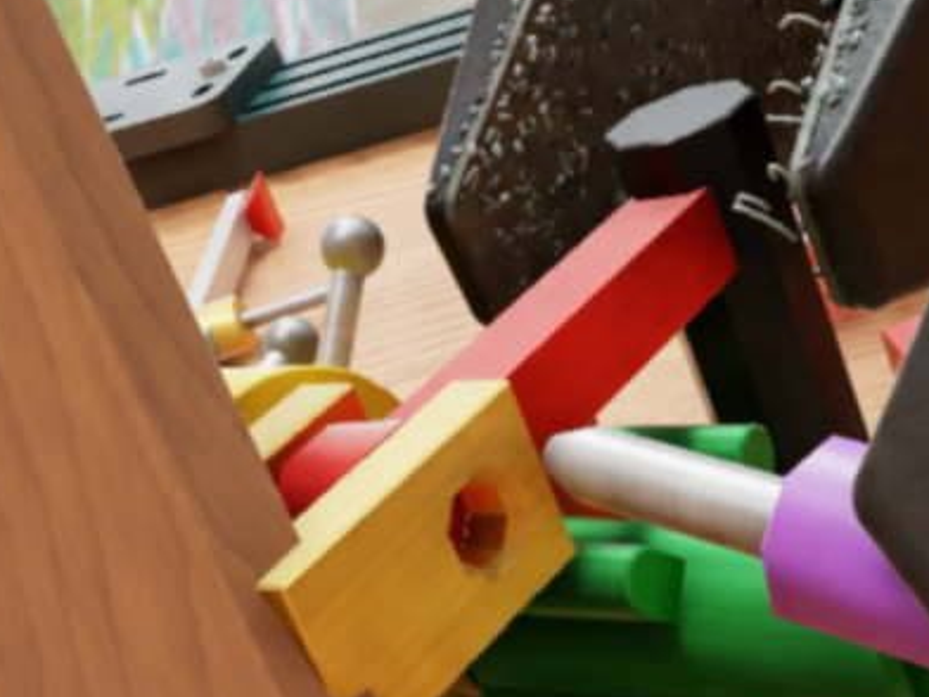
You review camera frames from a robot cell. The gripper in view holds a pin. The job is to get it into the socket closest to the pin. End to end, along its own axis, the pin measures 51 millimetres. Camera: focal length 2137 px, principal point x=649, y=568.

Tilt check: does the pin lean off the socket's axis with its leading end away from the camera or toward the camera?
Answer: away

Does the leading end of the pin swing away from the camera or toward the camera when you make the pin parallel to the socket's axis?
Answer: toward

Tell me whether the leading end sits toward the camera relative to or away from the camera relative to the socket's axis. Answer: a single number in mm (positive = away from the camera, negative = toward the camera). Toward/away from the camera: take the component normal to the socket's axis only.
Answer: 4.5

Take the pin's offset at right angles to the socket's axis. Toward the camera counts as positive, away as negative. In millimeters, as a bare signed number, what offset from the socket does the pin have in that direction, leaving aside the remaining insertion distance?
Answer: -4.5

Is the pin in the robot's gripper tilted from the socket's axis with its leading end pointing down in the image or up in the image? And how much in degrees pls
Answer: up, 13°

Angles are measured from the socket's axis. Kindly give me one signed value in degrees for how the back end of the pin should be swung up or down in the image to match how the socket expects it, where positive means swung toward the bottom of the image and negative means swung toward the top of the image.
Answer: -13°

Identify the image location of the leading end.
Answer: x=553, y=453

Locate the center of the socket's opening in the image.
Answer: x=487, y=523

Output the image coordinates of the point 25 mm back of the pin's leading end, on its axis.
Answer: x=818, y=532

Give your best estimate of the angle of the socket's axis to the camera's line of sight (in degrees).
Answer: 49°

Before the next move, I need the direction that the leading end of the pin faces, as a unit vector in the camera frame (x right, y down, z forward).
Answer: [-0.76, -0.25, 0.60]

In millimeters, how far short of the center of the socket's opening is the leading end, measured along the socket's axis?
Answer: 2.6 mm

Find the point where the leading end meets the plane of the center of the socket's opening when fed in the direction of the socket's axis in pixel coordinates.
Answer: x=526, y=452
